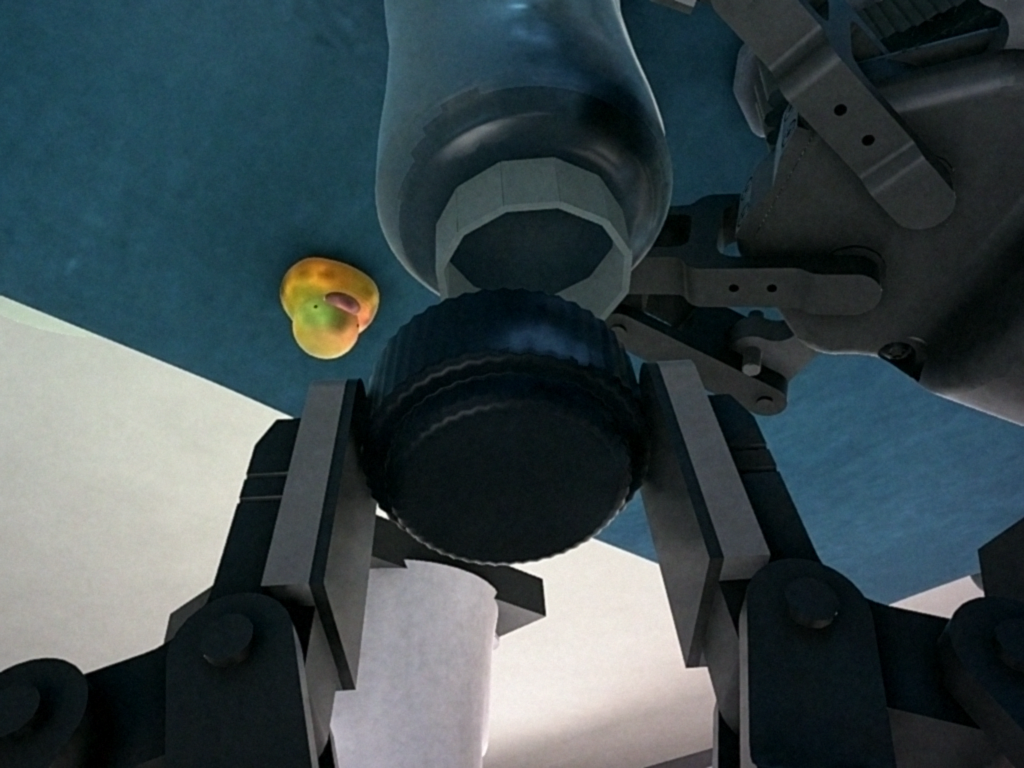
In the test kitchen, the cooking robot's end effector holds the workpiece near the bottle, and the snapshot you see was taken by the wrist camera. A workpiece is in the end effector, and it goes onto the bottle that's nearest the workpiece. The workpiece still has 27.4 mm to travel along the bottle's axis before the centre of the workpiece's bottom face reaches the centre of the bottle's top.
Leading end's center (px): (502, 398)
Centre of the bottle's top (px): (533, 281)
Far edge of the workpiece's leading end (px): (513, 488)
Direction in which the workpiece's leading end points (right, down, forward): [-0.05, -0.63, 0.77]
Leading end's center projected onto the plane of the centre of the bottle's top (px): (494, 277)
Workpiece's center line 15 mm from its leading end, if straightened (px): (508, 479)
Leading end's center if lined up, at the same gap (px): (547, 401)
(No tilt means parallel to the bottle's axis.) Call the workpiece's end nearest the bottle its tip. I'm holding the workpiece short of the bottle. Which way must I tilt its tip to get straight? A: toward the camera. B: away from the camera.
A
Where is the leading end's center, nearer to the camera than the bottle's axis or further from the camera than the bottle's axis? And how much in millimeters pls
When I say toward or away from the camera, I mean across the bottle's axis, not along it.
1.8 mm nearer
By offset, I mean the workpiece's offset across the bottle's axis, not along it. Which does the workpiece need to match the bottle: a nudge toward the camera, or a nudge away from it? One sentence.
It needs a nudge away from the camera.
